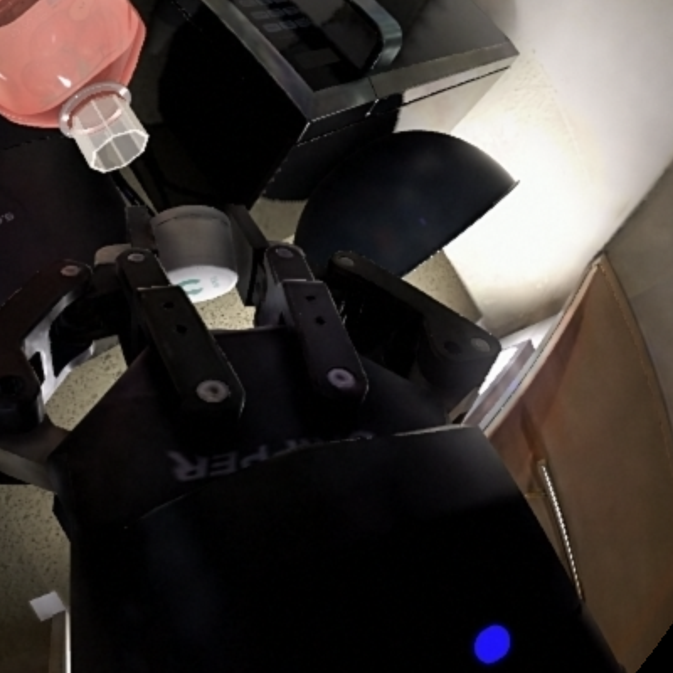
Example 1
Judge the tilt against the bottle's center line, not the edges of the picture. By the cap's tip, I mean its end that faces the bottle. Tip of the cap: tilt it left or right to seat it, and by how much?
Left by 19.8°
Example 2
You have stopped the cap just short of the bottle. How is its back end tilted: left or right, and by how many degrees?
Left, 19.8°
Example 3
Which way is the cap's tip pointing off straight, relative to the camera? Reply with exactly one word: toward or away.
away
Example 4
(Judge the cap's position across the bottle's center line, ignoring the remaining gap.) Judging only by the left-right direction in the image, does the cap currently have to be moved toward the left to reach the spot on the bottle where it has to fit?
Yes
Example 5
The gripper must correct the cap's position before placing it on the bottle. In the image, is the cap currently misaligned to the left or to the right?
To the right
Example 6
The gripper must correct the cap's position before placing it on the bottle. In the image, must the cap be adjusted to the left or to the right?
To the left
